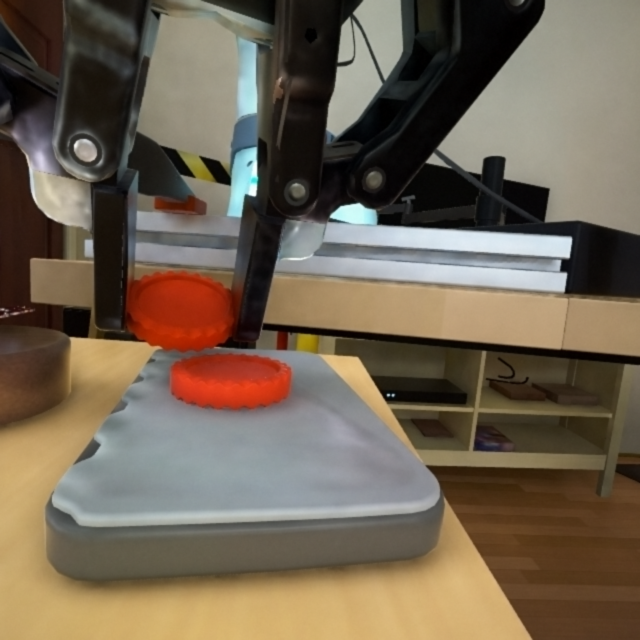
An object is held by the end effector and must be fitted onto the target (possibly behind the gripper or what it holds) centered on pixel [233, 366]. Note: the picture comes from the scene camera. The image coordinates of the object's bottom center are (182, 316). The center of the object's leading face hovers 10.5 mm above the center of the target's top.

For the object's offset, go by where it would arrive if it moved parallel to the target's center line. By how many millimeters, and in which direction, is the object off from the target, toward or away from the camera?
16.2 mm away from the camera
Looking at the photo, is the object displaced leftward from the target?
Yes
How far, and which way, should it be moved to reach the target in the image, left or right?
14.6 mm right
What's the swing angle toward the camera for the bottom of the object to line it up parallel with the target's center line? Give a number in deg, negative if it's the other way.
29
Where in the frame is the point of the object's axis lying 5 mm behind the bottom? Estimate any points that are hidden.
(183, 303)
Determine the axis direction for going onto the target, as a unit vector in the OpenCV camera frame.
[-0.08, 0.99, 0.13]
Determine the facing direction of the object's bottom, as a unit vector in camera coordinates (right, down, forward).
[-0.28, 0.78, 0.55]
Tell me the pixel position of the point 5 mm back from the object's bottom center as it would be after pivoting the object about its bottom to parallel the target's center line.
(183, 300)
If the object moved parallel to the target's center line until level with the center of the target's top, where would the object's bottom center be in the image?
(181, 351)
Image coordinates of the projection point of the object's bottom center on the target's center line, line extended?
(235, 328)
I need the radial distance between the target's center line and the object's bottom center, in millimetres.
21.8 mm
